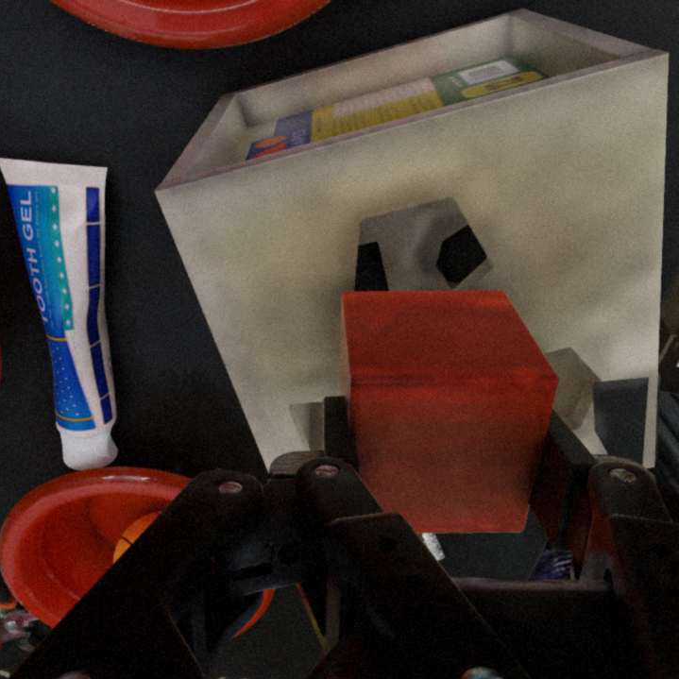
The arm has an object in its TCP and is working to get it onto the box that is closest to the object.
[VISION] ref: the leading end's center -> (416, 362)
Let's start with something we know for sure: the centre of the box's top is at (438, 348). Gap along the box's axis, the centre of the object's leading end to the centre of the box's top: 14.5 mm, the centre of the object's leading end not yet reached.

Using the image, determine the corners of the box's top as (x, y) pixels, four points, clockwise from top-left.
(151, 192), (672, 52), (656, 467), (292, 533)
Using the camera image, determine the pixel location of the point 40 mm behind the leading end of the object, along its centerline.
(440, 447)
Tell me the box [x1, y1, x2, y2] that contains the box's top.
[151, 52, 672, 533]
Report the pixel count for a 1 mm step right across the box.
3.2
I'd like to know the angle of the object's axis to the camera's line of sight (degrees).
33 degrees
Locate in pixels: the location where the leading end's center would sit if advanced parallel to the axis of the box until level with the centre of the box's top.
(410, 337)
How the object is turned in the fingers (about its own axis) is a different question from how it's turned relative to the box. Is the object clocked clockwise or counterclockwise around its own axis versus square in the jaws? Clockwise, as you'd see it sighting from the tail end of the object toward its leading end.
Counterclockwise
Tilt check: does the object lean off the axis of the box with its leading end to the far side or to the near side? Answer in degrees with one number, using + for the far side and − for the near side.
+1
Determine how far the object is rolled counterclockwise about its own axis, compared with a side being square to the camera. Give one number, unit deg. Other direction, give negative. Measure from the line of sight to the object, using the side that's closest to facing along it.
-18
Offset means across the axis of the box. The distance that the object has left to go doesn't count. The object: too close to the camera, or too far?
Too close
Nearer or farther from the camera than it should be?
nearer
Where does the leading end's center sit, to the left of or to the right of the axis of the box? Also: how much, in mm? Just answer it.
Left, 7.4 mm
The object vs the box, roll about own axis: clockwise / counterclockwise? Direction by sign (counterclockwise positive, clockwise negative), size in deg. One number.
-15
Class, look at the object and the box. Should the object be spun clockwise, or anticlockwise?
anticlockwise
